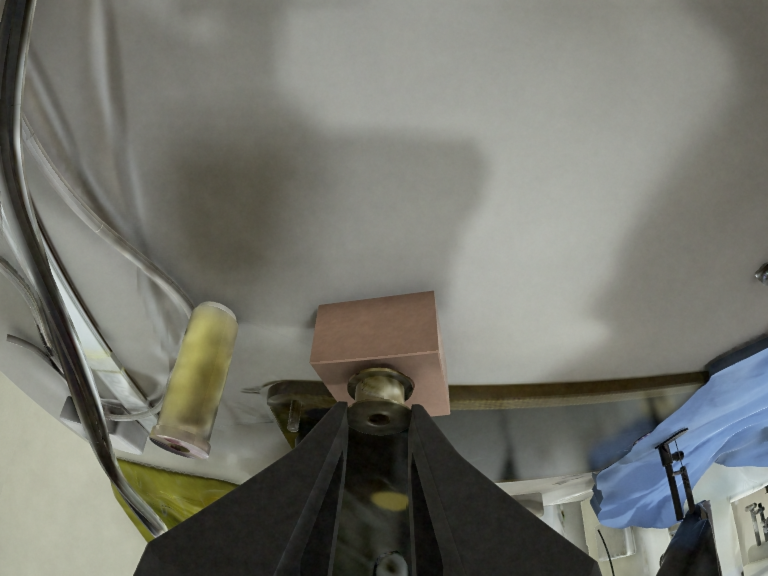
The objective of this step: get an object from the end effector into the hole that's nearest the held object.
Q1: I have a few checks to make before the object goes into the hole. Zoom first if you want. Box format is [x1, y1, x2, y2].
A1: [320, 290, 470, 440]
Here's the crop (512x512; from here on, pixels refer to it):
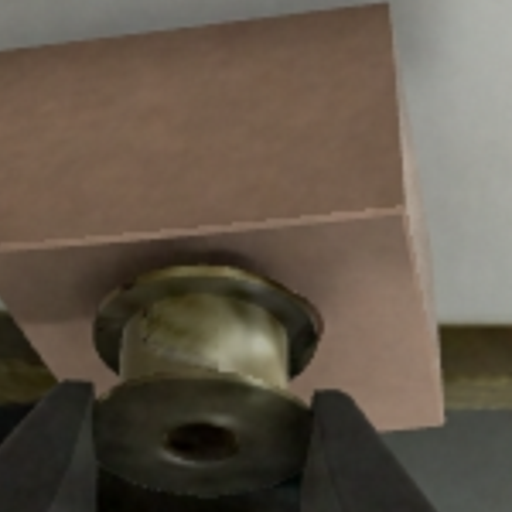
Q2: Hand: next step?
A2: Tilt the object's back end 7 deg away from the camera, pivoting on its leading end. Move the object 9 mm away from the camera. Then guide it straight in.
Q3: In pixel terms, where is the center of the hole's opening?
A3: (210, 329)
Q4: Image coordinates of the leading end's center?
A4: (205, 333)
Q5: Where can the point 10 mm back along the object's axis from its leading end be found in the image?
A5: (201, 427)
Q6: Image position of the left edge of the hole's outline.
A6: (96, 325)
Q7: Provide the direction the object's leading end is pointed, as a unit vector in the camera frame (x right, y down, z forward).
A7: [0.02, -0.65, 0.76]
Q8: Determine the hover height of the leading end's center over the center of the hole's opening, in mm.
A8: 5 mm
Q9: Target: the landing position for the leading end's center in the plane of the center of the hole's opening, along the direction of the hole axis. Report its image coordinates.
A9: (206, 283)
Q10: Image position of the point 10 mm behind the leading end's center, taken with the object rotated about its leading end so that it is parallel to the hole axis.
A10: (202, 433)
